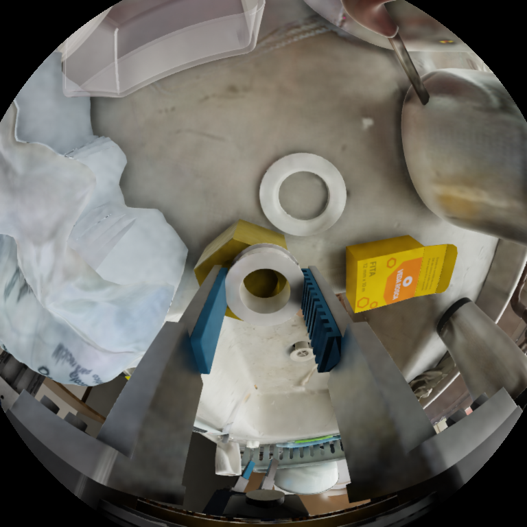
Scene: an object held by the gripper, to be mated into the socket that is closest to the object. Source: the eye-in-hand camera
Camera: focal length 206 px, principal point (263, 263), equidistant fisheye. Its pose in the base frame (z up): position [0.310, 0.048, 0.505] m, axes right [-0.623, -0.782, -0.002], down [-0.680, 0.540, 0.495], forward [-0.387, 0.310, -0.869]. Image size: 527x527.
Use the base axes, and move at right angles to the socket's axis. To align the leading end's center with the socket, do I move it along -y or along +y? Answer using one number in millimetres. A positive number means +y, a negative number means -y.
14.0

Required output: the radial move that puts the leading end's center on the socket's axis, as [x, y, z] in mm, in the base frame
[0.0, 14.0, 0.0]

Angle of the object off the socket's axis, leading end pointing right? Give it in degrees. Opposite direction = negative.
0.7

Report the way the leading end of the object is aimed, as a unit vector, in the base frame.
[-0.14, 0.12, -0.98]

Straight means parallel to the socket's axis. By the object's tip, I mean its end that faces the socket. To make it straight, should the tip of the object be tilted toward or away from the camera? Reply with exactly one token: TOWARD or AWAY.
TOWARD

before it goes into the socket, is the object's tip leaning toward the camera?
no

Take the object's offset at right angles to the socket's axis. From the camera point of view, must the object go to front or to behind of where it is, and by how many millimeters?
To behind, 9.6 mm

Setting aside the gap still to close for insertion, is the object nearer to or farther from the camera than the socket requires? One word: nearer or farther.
nearer

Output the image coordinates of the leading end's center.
(264, 278)

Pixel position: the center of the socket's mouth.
(244, 287)

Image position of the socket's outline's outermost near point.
(245, 257)

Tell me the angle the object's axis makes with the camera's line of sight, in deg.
23.2

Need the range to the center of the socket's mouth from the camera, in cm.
11.3 cm

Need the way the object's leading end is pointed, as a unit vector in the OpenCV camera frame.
[0.00, -0.33, 0.95]

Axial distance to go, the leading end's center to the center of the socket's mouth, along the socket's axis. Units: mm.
4.0 mm

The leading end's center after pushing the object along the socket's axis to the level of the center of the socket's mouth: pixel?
(264, 274)
